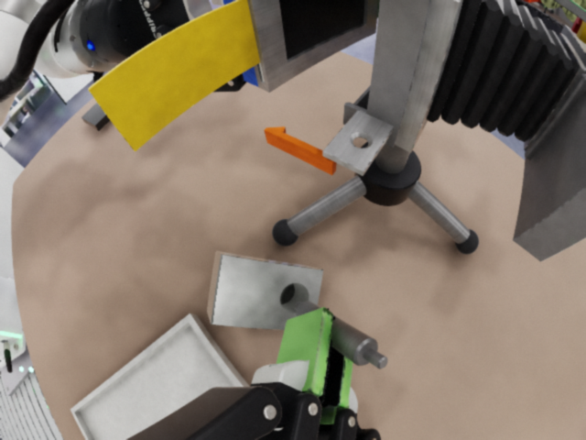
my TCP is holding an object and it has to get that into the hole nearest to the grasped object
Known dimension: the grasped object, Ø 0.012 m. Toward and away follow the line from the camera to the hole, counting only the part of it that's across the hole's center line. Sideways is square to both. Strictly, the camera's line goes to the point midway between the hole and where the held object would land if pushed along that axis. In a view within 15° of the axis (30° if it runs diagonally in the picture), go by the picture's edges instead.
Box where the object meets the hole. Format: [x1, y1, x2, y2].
[270, 250, 370, 350]
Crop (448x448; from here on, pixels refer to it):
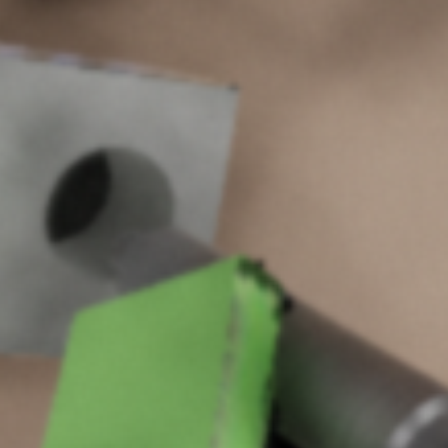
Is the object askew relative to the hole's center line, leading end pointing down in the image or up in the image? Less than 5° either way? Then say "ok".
ok
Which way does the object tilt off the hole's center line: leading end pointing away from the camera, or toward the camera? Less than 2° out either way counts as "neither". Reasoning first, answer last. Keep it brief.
If it were straight, the object would be seen about 28° from end-on
It's seen about 33° from end-on
Its tail end leans 33 - 28 = 5° away from the camera, so its leading end points toward the camera
Answer: Toward
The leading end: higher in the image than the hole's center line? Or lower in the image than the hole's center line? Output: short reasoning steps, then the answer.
Leading end at (125, 247), hole at (111, 215)
Gap along the axis ≈ 4.9 mm
Pushed straight in, it lands at (109, 238)
Its miss has a component of 21.1 px down in the image
Scale that way ≈ 7.75 px/mm
Offset = 21.1 / 7.75 = 2.7 mm
Answer: Lower
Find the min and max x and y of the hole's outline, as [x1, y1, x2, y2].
[45, 147, 174, 281]
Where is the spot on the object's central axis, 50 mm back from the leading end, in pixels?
(368, 416)
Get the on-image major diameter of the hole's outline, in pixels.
139 px
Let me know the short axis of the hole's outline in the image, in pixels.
124 px
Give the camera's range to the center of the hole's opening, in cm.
15.2 cm
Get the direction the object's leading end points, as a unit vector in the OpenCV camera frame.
[-0.42, -0.04, 0.91]
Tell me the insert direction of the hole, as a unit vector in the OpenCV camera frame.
[-0.39, 0.05, 0.92]
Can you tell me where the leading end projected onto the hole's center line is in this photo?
(127, 223)
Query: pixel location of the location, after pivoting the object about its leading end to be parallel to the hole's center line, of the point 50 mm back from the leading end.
(357, 378)
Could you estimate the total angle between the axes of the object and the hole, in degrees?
5°
